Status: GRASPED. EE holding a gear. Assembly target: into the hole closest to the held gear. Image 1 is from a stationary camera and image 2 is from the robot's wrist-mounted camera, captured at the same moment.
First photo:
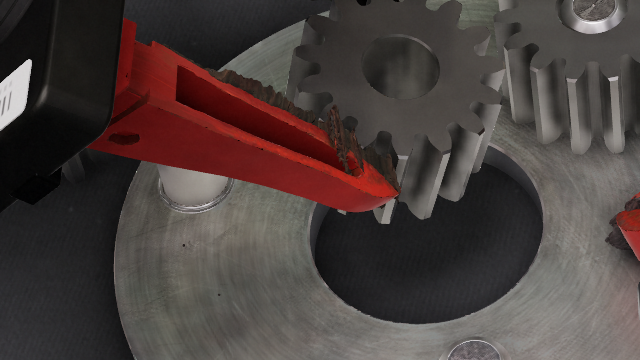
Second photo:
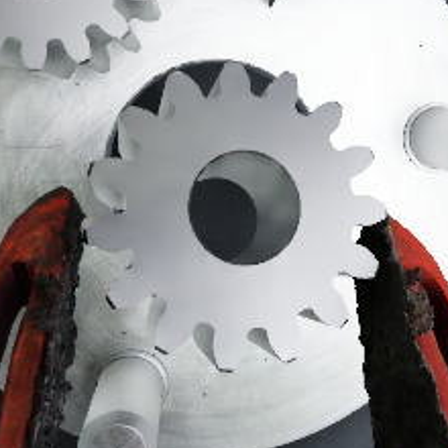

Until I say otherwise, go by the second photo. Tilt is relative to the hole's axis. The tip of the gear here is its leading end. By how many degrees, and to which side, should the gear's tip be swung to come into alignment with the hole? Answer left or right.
7 degrees, right
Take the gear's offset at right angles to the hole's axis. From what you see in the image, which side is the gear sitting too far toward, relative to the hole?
The left
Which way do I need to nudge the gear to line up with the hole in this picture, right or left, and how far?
Right, 2 mm
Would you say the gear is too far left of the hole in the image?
Yes
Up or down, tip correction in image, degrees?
Up 15°
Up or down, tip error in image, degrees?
Down 15°
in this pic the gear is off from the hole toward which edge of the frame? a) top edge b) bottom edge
b
